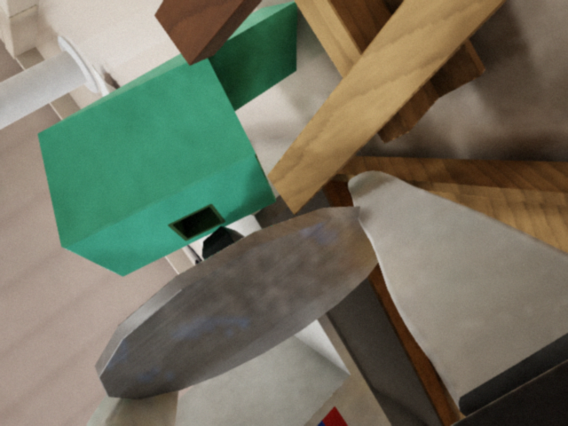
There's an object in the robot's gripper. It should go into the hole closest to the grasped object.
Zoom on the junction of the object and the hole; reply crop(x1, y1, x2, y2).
crop(130, 150, 340, 360)
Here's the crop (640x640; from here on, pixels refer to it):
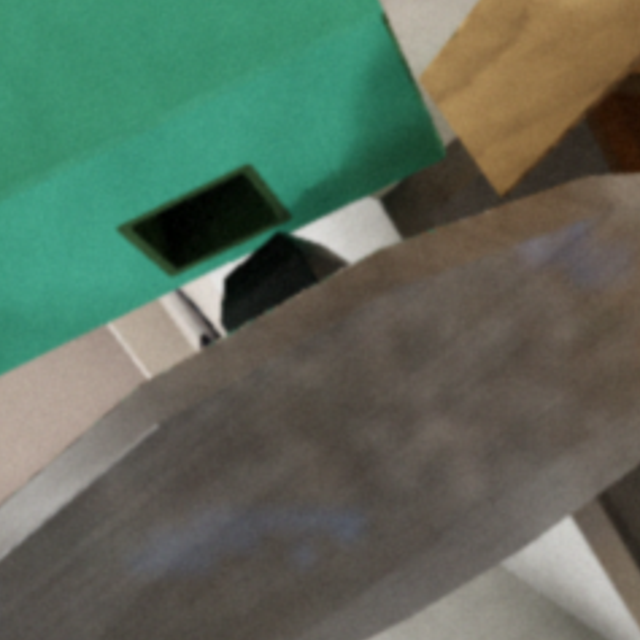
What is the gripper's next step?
Swing the object's rear end 5° left and 2° to the far side, pivoting on its leading end. Turn it 19° clockwise, as seen from its rear end. Shift the object 4.0 mm left and 5.0 mm to the near side. Then guide it straight in.
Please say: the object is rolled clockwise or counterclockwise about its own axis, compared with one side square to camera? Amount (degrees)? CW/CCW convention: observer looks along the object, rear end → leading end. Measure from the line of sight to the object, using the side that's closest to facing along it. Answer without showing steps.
counterclockwise, 26°
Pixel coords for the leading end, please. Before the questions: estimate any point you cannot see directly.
(272, 259)
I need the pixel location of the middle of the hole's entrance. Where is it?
(208, 223)
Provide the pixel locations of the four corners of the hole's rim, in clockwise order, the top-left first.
(129, 227), (243, 171), (281, 219), (177, 270)
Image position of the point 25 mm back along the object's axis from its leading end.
(399, 496)
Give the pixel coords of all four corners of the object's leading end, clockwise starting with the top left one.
(213, 279), (278, 223), (329, 240), (267, 293)
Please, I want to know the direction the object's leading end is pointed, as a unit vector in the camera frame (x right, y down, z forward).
[-0.49, -0.75, 0.44]
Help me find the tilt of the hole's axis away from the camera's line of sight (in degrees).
61°
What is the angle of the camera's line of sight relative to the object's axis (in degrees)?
62°
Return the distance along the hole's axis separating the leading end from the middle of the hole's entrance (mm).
3.2 mm
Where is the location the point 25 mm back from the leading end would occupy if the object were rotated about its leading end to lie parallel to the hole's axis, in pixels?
(375, 511)
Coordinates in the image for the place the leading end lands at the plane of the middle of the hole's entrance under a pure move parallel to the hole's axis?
(261, 231)
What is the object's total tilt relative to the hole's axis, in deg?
6°
